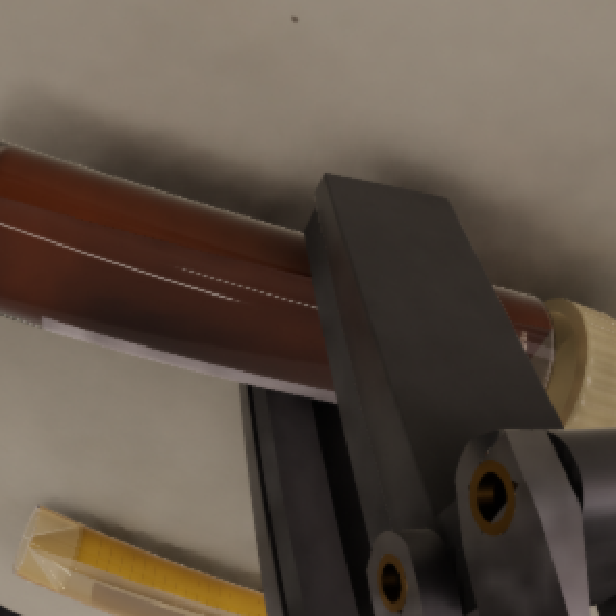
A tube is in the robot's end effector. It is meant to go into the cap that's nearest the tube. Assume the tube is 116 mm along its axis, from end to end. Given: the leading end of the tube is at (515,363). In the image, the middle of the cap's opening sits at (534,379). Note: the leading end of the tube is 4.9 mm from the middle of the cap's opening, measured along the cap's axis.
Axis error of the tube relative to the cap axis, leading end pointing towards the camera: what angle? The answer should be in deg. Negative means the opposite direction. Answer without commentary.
-3.0
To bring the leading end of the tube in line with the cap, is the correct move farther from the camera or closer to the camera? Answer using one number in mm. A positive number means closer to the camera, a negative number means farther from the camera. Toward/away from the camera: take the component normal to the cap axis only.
0.4
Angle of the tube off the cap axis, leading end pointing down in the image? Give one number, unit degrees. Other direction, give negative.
-5.5
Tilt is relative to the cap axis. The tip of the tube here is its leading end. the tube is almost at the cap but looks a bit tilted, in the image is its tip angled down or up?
its tip is angled up.
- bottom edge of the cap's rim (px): (511,446)
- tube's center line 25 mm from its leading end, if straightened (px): (399,325)
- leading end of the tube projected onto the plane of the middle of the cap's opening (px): (536,370)
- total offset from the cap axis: 1.9 mm
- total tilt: 6.3°
